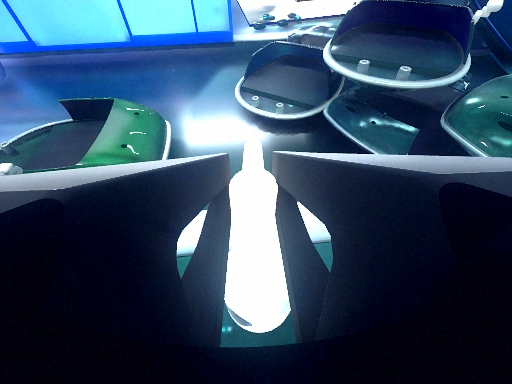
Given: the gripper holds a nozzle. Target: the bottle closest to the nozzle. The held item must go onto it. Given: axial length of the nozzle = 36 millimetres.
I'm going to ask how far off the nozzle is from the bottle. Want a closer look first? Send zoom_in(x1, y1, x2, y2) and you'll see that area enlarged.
zoom_in(140, 90, 350, 300)
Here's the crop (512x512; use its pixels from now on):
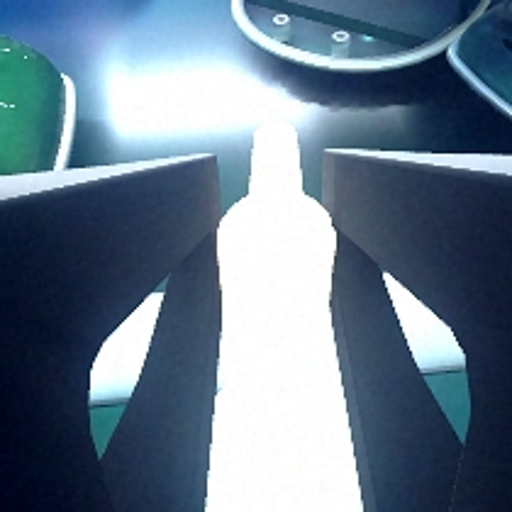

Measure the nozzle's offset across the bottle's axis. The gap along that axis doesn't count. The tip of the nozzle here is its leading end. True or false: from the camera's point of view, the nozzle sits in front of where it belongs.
False

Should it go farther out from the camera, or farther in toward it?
Farther in toward the camera, 3.6 mm.

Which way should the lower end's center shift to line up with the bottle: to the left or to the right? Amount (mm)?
3.3 mm right

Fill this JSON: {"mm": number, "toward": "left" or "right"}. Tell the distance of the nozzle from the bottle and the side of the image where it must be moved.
{"mm": 3.3, "toward": "right"}

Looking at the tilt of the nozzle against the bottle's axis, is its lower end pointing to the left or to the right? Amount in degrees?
0.7 degrees right
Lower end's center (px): (276, 308)
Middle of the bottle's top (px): (296, 398)
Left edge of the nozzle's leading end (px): (223, 309)
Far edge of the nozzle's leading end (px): (277, 266)
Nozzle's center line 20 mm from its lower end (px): (272, 223)
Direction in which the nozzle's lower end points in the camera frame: [0.02, 0.64, 0.76]
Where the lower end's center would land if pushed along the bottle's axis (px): (279, 380)
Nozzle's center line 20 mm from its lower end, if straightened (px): (274, 225)
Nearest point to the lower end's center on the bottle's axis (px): (298, 327)
